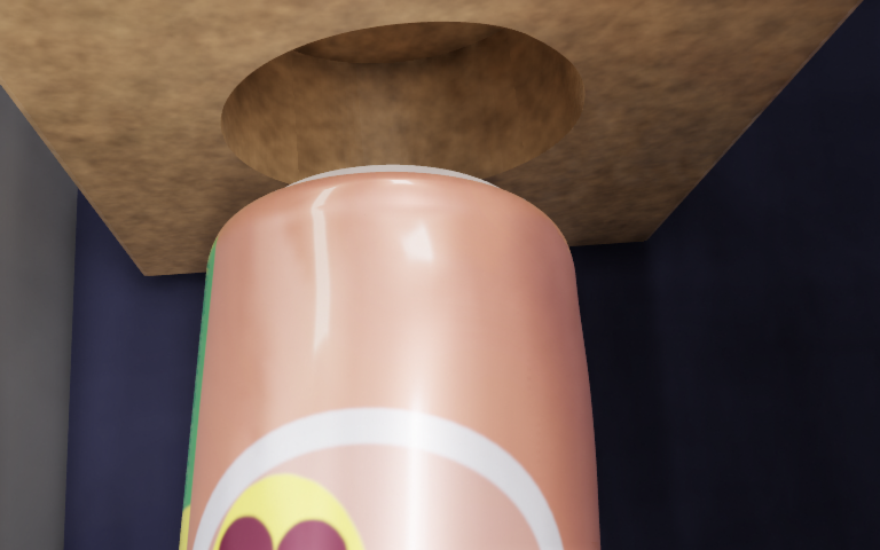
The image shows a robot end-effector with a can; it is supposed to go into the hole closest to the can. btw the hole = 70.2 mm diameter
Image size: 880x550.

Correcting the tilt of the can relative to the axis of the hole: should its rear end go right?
Yes

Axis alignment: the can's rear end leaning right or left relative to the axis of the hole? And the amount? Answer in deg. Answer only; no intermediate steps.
5 degrees left

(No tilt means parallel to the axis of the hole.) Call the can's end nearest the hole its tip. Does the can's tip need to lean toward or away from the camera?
It needs to lean toward the camera.

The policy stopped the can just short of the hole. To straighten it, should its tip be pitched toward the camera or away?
Its tip should be pitched toward the camera.

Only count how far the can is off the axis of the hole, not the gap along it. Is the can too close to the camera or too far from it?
Too close

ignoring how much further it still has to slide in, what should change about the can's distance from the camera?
make it farther

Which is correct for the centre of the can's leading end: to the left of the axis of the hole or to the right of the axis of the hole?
Left

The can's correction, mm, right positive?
4.0 mm
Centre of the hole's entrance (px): (405, 123)
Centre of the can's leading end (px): (395, 232)
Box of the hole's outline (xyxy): [221, 22, 584, 194]
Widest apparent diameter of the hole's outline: 365 px
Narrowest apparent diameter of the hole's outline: 169 px
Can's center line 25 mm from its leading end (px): (393, 360)
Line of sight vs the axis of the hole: 63 degrees
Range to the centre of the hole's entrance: 17.7 cm
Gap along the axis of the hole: 22.5 mm
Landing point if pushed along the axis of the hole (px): (384, 123)
